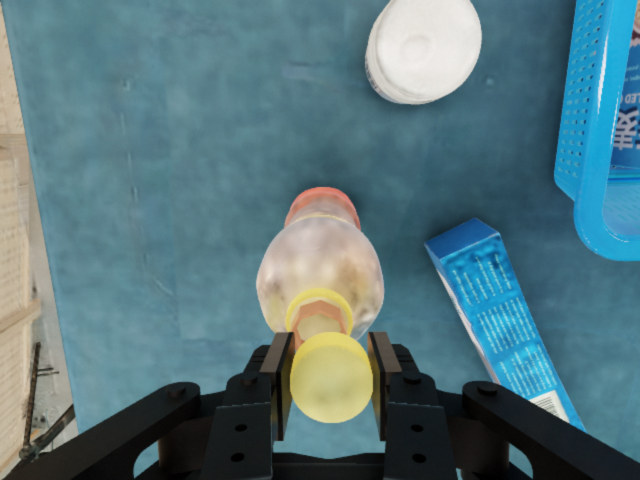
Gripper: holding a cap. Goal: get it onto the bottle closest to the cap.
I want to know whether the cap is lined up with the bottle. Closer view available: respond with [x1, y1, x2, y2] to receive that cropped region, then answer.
[260, 290, 390, 420]
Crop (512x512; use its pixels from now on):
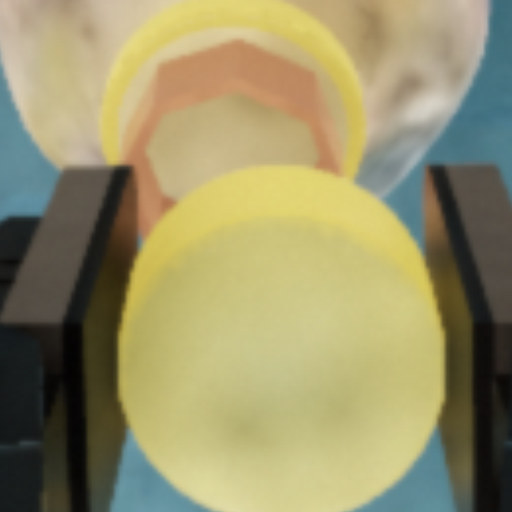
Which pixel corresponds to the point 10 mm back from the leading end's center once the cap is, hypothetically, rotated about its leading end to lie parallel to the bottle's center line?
(280, 371)
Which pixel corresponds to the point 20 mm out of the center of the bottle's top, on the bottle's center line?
(227, 293)
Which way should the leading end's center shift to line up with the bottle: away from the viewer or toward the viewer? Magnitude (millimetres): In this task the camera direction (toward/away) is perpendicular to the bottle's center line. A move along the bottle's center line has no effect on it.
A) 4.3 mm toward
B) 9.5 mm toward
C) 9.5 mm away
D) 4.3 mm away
A
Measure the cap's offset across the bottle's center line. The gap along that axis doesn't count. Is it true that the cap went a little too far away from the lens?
Yes
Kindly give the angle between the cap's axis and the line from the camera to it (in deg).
26
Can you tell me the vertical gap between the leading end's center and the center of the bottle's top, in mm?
15.5
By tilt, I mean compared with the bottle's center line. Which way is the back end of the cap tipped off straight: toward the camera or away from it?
The back end is tipped toward the camera.
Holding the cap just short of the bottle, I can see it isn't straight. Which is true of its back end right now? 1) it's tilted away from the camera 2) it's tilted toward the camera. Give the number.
2
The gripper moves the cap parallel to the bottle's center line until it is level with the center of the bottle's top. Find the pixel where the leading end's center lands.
(277, 219)
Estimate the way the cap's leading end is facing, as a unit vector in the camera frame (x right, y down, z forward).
[0.01, -0.13, 0.99]
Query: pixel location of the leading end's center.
(279, 305)
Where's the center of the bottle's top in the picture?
(230, 183)
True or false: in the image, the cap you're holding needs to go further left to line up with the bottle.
True
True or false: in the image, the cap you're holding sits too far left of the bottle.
False
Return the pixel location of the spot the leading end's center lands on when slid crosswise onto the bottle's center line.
(227, 266)
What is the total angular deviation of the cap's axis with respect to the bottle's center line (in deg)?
8
